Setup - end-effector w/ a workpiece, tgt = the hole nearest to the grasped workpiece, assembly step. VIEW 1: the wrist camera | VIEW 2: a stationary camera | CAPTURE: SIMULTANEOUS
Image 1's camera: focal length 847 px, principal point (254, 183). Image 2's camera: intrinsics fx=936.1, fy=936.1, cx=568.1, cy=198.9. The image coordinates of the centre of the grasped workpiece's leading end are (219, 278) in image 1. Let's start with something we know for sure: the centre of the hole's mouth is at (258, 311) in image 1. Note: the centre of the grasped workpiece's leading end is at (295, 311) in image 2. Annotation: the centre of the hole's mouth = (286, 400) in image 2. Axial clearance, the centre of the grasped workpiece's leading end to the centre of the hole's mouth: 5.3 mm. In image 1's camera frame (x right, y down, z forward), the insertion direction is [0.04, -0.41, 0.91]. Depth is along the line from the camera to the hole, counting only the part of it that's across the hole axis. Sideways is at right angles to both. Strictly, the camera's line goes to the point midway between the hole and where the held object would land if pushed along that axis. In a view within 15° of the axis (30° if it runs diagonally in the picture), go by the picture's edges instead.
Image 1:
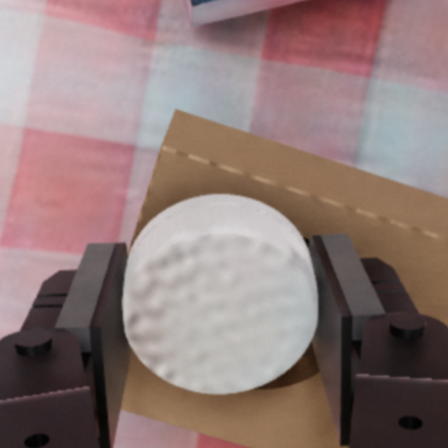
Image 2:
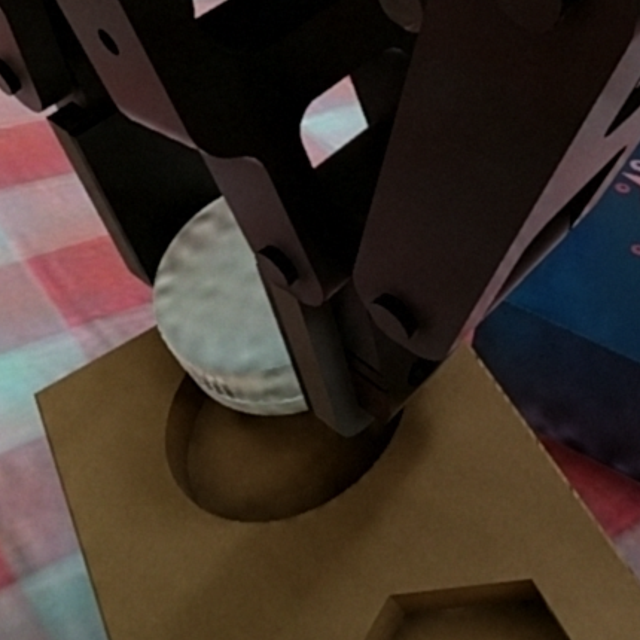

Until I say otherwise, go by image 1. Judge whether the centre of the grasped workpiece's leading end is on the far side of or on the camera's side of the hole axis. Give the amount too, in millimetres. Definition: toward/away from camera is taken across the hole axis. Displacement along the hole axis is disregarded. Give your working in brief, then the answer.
Image 1: leading end at (219, 278), hole at (258, 311)
Image 2: leading end at (295, 311), hole at (286, 400)
Let g be the gap along the axis, d the offset away from image 1's camera, and s the offset to the right in image 1
s ≈ -8.4 mm
In image 1 it looks -5.8 mm out along the axis: 0.54 g + 0.84 d + 0.04 s = -5.8
In image 2 it looks 10.7 mm out along the axis: 0.6 g - 0.08 d - 0.8 s = 10.7
Solving: g = 5.3 mm, d = -9.9 mm
Answer: 9.9 mm to the camera's side
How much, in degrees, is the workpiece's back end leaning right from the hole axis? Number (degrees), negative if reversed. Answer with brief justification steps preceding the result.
Leading end at (219, 278)
10 mm back along its center line: (220, 306)
If it were straight, that would be at (215, 306)
The difference has a component of 5.4 px right
At about 5.55 px/mm, that's 5.4 / 5.55 = 1.0 mm
Its back end leans asin(1.0 / 10) = 6° that way, so its leading end points left
Answer: 6
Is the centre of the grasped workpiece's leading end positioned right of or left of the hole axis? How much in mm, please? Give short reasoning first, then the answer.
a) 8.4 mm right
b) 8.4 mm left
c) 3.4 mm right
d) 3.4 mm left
Leading end at (219, 278), hole at (258, 311)
Gap along the axis ≈ 5.3 mm
Pushed straight in, it lands at (221, 264)
Its miss has a component of 42.0 px left
Scale that way ≈ 5.02 px/mm
Offset = 42.0 / 5.02 = 8.4 mm
Answer: b
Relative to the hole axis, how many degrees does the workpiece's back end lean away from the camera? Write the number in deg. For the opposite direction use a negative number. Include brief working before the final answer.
If it were straight, the workpiece would be seen about 31° from end-on
It's seen about 30° from end-on
Its back end leans 31 - 30 = 1° towards the camera, so its leading end points away from the camera
Answer: -1
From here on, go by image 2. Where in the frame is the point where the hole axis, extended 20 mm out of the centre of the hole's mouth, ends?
(235, 331)
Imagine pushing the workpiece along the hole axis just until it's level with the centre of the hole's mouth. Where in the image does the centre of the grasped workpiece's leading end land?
(306, 329)
